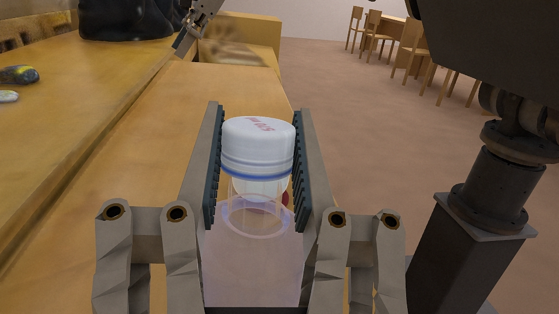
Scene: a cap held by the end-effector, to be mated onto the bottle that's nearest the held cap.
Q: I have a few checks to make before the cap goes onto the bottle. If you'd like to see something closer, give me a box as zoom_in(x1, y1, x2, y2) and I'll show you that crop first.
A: zoom_in(190, 110, 340, 260)
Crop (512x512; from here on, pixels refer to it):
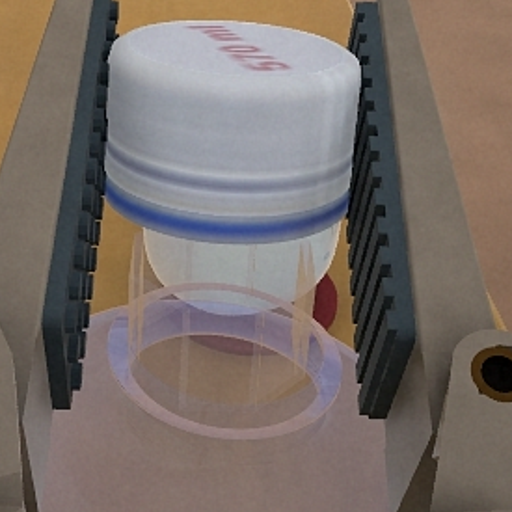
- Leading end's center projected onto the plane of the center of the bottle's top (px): [222, 265]
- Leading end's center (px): [227, 193]
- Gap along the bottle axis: 12 mm
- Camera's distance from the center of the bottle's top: 15.2 cm
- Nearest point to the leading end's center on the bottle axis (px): [227, 186]

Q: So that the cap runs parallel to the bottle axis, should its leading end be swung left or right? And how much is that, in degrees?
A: 0 degrees

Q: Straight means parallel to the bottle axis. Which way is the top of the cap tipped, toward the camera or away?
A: away

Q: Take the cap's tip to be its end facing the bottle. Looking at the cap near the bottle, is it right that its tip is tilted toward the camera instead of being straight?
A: Yes

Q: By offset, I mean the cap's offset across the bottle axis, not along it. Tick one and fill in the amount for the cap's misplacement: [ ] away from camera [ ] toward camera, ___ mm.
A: Toward camera, 2 mm
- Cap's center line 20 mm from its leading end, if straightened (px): [236, 61]
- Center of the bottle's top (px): [222, 257]
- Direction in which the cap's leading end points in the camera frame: [-0.09, 0.94, 0.34]
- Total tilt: 9 degrees
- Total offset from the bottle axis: 2 mm
